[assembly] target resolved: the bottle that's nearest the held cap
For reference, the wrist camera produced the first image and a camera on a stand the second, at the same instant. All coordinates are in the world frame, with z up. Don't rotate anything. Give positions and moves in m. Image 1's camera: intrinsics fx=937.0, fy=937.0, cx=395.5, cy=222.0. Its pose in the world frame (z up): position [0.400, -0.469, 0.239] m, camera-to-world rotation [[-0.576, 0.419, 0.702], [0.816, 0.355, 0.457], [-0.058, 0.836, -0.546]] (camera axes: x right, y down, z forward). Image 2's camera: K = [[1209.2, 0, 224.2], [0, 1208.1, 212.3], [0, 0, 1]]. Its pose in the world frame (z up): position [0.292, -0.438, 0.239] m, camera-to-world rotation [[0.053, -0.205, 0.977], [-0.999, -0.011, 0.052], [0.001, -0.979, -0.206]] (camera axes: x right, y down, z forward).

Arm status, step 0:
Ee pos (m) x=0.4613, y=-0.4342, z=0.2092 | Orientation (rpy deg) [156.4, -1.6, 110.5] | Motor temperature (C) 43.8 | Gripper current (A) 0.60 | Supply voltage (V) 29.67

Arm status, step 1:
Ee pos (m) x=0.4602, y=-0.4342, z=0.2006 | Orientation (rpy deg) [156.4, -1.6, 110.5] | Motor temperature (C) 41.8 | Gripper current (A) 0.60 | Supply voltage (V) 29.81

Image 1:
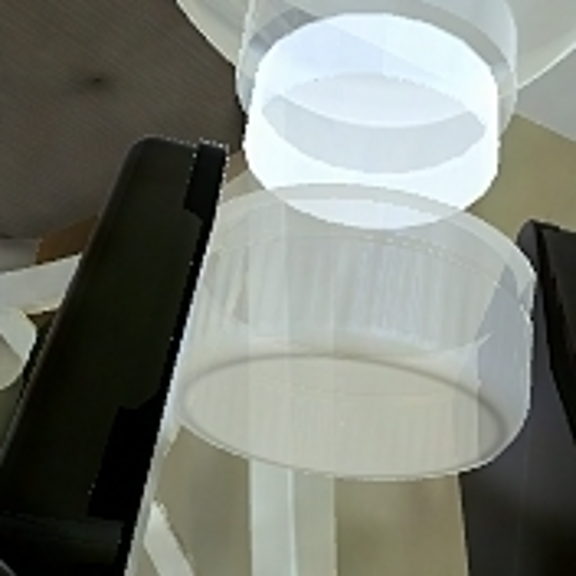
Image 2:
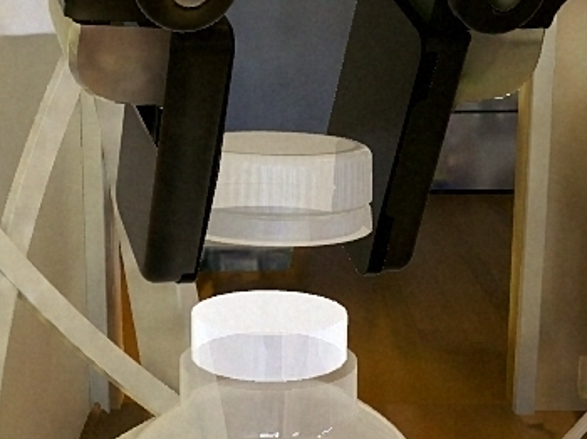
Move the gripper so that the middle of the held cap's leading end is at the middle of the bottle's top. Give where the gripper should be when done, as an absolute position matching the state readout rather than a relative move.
x=0.4604, y=-0.4340, z=0.1882
